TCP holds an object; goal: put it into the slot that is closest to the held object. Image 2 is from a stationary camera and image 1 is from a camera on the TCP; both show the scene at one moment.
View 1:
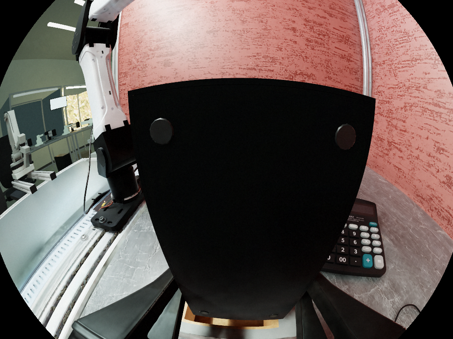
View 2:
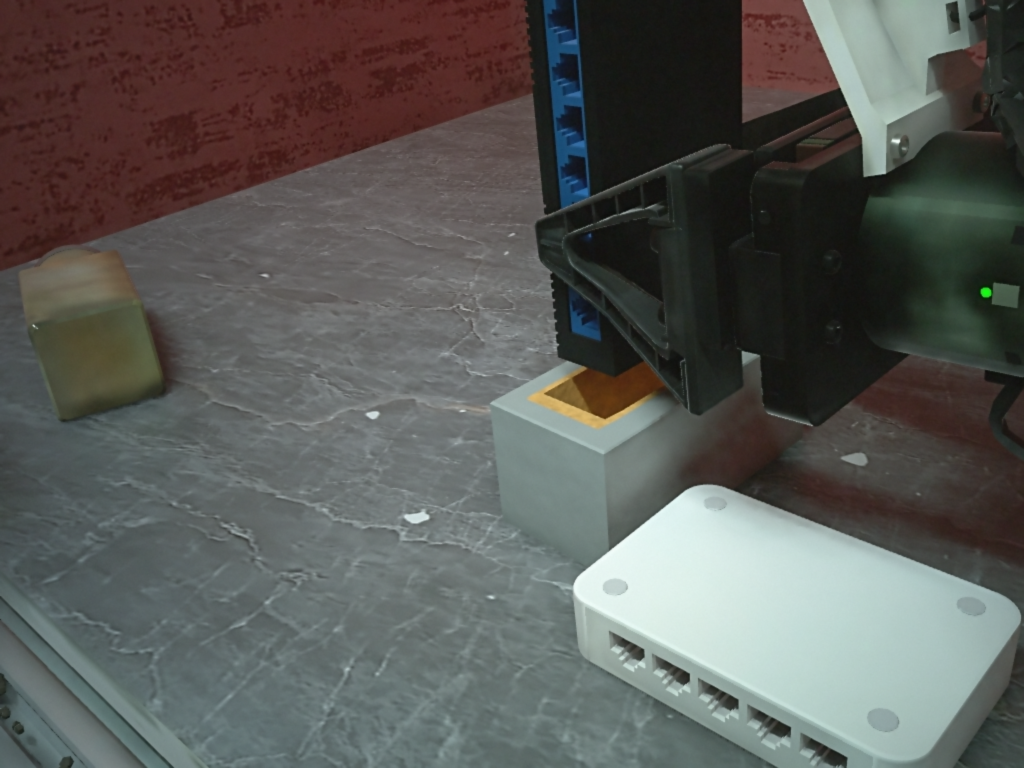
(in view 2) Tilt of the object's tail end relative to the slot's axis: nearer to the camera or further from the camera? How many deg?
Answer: Further, 1°
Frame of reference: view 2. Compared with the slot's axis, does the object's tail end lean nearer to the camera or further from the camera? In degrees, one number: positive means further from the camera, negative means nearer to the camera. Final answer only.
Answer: 1
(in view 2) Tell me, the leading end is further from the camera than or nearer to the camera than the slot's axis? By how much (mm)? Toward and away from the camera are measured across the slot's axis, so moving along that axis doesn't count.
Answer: Further, 7.6 mm
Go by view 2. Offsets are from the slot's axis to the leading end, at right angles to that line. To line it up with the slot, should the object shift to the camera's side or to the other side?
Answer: the camera's side
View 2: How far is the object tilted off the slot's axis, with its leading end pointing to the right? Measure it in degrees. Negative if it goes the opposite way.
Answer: 1
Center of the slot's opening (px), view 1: [228, 310]
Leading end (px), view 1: [239, 305]
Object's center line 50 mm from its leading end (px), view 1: [243, 275]
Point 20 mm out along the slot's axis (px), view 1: [228, 303]
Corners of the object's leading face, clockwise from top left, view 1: [199, 288], [280, 291], [283, 318], [193, 314]
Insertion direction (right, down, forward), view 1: [0.01, 0.91, 0.40]
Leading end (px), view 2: [652, 330]
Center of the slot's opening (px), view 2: [643, 366]
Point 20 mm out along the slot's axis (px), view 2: [641, 312]
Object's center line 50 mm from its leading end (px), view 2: [645, 186]
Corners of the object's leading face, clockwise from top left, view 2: [556, 356], [684, 289], [743, 305], [614, 377]
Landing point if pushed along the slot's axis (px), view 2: [653, 355]
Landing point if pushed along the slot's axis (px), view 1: [238, 309]
